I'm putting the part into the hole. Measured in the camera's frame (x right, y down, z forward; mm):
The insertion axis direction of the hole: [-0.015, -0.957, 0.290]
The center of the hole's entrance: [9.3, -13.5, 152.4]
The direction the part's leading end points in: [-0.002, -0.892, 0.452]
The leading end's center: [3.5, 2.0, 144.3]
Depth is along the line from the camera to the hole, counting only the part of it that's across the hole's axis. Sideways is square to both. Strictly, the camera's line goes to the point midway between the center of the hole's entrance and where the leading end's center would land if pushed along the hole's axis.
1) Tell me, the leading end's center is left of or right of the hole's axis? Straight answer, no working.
left

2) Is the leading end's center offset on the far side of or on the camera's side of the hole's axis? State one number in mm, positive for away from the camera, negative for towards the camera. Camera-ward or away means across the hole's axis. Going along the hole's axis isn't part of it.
-3.6

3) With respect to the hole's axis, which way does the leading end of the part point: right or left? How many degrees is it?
right, 0.3°

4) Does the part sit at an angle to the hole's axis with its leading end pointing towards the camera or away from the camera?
away
